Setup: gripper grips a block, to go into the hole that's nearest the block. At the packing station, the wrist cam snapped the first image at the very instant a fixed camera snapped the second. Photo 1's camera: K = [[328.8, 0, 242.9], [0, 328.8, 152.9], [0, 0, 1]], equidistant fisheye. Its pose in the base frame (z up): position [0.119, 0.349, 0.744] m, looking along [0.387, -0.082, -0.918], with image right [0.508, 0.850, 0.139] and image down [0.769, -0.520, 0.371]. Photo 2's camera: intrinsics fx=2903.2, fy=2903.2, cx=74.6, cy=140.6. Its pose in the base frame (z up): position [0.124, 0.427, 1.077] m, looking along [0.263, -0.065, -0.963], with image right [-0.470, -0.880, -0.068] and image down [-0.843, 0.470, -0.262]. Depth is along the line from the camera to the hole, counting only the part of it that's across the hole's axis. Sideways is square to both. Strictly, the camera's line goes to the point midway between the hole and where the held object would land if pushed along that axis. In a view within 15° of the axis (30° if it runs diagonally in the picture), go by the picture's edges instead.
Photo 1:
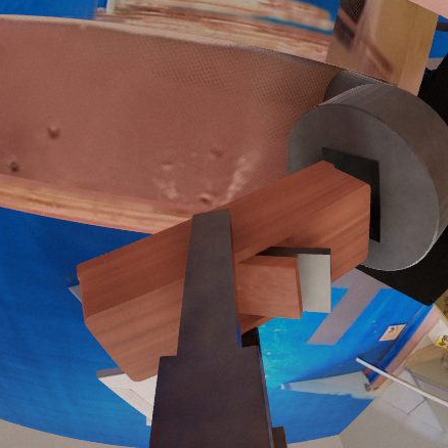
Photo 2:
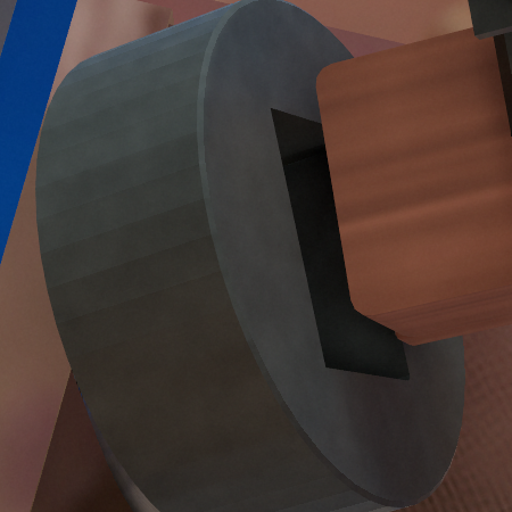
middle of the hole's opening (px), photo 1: (352, 195)
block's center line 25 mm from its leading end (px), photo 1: (300, 235)
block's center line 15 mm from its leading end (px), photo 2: (453, 188)
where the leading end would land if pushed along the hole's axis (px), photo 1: (353, 204)

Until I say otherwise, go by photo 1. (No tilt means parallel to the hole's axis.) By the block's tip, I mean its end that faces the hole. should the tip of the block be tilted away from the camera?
yes
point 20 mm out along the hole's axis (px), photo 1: (322, 219)
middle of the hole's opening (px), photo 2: (341, 246)
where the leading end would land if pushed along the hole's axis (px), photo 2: (335, 219)
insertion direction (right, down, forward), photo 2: [-0.83, 0.30, 0.48]
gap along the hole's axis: 4.9 mm
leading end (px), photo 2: (362, 210)

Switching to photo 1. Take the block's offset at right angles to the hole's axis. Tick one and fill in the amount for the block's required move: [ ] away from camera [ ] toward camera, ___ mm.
Toward camera, 3.1 mm

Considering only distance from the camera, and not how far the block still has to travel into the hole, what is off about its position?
It is too far from the camera
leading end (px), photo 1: (346, 209)
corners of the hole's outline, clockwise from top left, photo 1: (321, 146), (378, 160), (380, 243), (330, 221)
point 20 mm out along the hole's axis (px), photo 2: (455, 209)
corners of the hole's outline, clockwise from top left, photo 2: (270, 107), (356, 134), (411, 381), (325, 367)

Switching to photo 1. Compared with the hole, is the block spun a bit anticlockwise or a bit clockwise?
clockwise

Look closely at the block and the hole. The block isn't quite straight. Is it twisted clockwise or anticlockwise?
clockwise

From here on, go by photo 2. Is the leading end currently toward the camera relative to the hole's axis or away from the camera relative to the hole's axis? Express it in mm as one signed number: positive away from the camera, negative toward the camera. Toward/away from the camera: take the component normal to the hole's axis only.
0.8

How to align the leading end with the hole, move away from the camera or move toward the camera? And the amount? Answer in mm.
toward, 0.8 mm
